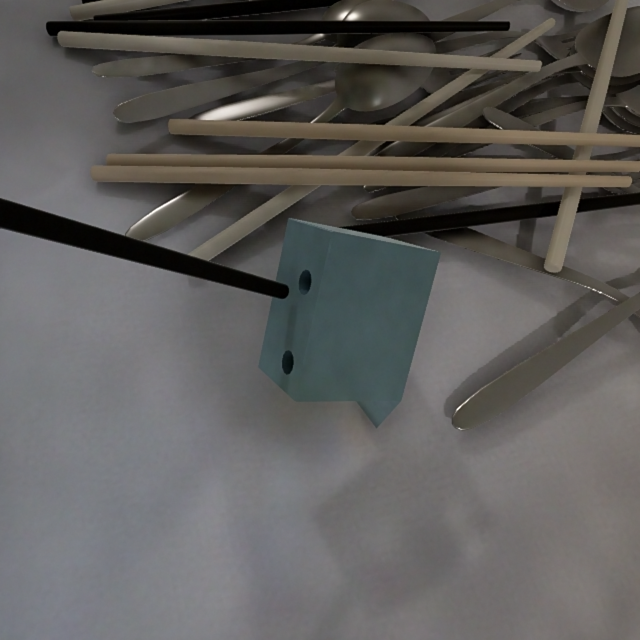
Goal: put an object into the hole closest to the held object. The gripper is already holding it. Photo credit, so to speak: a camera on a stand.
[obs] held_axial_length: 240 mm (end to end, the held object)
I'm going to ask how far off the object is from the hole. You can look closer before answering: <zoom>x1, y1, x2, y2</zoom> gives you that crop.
<zoom>190, 210, 330, 350</zoom>
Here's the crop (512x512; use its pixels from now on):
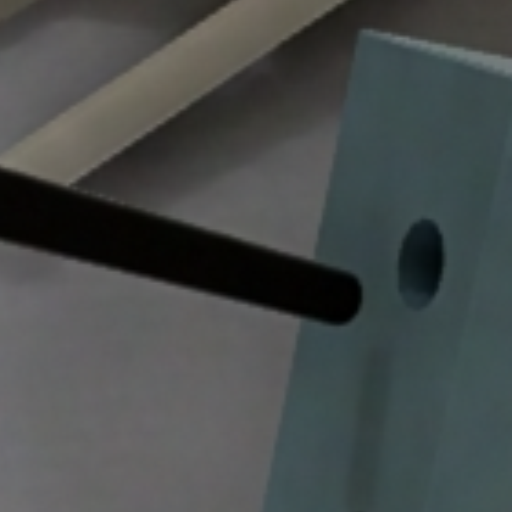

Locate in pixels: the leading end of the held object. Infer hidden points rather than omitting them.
(350, 301)

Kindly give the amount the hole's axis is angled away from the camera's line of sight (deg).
60

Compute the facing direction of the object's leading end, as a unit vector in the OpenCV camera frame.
[0.73, 0.18, 0.66]

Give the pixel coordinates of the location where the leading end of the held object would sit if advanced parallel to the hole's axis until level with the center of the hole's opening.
(384, 304)

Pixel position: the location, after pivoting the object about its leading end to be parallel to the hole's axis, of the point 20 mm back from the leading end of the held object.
(112, 273)

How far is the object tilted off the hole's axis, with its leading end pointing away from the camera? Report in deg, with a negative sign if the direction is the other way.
9

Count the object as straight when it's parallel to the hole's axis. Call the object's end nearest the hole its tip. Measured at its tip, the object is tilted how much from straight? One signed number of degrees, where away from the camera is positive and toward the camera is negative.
+9°

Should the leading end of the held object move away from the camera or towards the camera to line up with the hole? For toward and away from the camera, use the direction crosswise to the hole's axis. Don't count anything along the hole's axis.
Towards

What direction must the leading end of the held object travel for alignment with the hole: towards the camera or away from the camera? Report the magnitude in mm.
5.0 mm towards

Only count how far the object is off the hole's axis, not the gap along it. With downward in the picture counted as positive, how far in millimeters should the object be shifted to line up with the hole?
-3.5 mm

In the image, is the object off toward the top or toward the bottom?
Bottom

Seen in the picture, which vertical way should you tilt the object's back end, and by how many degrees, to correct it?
Down, 7°

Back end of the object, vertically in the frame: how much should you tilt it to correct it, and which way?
7°, down
